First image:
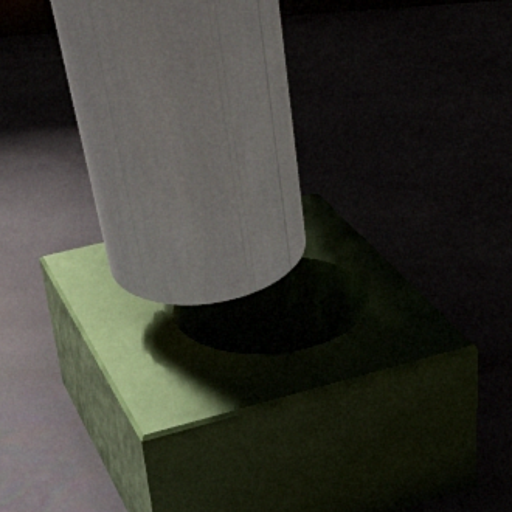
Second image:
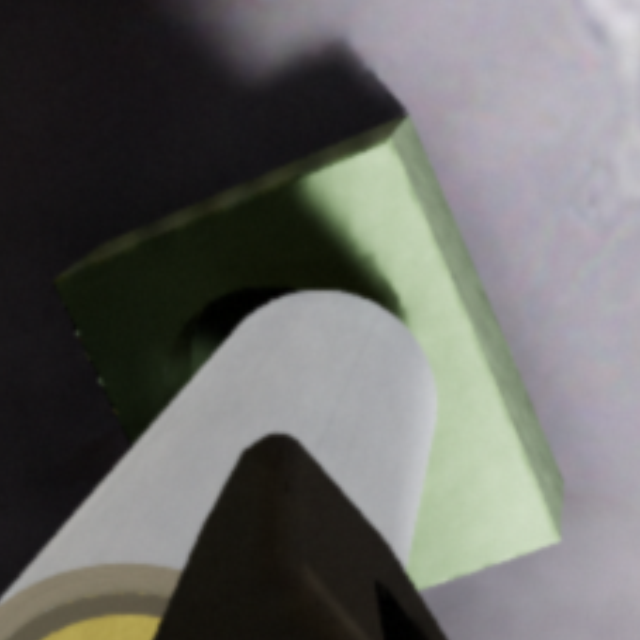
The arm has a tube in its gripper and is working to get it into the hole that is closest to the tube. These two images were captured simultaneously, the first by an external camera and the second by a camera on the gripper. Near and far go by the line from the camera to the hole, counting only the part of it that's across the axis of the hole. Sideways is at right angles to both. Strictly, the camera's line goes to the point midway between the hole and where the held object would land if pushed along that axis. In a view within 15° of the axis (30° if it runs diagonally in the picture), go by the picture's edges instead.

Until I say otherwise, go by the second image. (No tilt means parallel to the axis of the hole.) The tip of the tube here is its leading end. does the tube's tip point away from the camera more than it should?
yes

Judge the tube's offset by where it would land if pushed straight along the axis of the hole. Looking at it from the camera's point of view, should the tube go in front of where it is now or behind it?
behind

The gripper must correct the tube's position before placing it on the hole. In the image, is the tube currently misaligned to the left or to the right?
To the right
